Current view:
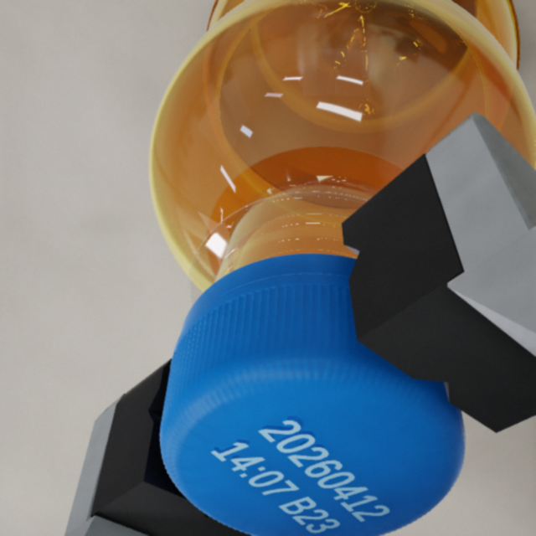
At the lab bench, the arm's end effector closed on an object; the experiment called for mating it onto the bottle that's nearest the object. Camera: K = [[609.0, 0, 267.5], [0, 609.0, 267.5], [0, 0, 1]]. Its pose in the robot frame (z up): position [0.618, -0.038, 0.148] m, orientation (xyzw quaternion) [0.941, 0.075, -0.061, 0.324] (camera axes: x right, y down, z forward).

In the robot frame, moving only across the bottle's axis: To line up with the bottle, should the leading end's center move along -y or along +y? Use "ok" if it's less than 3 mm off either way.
ok

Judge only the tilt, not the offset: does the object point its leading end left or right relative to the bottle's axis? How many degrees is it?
6° left

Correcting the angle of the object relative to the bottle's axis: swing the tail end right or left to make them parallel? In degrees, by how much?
6° left

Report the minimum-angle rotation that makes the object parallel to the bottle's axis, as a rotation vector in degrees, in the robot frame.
[0, -6, 0]

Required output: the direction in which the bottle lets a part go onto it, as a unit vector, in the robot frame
[0.00, 0.00, -1.00]

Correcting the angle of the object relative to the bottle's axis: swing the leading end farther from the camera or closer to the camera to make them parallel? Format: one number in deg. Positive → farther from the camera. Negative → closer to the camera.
1

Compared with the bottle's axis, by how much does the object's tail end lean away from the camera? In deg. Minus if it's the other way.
1
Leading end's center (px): [310, 355]
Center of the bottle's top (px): [316, 329]
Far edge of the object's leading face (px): [298, 434]
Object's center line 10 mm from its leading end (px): [310, 432]
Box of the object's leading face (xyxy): [181, 250, 443, 435]
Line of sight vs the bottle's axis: 43°
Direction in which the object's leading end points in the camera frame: [0.06, -0.62, 0.78]
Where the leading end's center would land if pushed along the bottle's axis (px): [314, 327]
